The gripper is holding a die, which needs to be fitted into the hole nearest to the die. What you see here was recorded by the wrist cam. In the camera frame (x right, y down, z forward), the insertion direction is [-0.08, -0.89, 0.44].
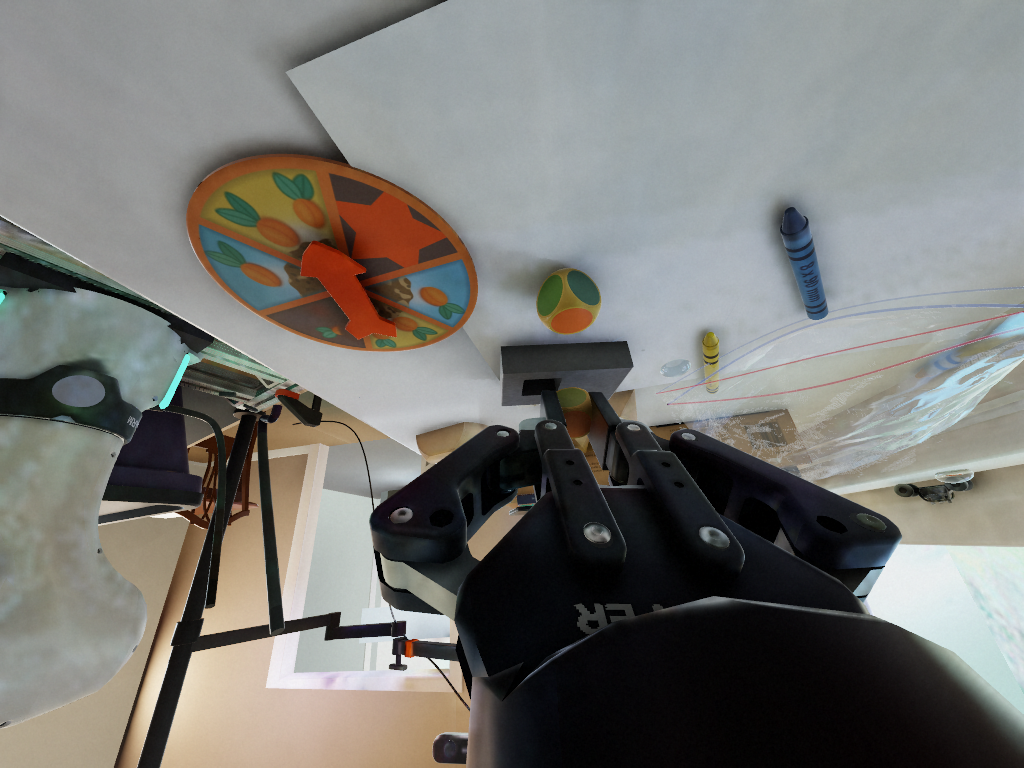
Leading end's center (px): [568, 402]
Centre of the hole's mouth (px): [540, 387]
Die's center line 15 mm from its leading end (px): [573, 419]
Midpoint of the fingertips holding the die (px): [569, 408]
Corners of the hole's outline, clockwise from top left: [523, 379], [562, 377], [556, 394], [521, 396]
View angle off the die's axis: 35 degrees
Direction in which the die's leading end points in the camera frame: [0.00, -0.52, 0.86]

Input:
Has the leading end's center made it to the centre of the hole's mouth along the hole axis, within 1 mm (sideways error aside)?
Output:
No
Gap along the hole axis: 13.5 mm
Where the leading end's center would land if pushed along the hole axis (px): [565, 379]
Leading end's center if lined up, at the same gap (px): [543, 409]

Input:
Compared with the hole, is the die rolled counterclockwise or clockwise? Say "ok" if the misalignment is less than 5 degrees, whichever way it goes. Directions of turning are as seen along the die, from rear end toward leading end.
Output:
Counterclockwise

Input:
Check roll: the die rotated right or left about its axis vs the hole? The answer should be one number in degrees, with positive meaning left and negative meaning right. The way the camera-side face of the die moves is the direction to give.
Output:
12

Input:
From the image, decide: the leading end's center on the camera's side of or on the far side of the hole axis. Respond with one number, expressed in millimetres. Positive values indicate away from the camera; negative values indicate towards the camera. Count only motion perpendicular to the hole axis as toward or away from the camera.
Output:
-5.5

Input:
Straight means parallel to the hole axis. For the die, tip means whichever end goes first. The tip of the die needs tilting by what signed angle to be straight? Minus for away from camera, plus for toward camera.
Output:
+33°

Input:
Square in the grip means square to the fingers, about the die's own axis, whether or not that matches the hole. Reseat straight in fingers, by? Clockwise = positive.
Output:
+13°

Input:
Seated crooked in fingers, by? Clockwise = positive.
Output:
-13°

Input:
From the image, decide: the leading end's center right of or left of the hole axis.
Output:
Right

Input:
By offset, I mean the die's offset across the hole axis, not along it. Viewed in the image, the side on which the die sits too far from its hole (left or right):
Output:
Right
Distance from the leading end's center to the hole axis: 15.0 mm
